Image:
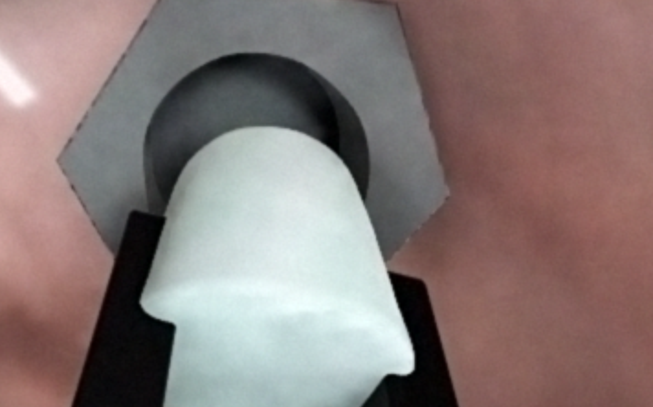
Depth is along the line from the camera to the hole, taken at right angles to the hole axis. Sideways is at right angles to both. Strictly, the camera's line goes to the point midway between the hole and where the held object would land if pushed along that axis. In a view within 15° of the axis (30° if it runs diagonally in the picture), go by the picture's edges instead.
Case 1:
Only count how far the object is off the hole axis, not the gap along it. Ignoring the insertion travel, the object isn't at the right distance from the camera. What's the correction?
Bring it closer to the camera.
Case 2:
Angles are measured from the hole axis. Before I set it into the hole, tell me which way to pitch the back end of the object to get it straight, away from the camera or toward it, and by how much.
Toward the camera by 13°
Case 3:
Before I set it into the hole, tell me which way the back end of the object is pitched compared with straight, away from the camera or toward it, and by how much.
Away from the camera by 13°
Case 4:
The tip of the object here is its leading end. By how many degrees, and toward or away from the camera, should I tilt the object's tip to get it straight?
13 degrees, away from the camera.
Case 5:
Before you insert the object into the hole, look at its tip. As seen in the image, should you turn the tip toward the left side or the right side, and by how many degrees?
The left side, 13 degrees
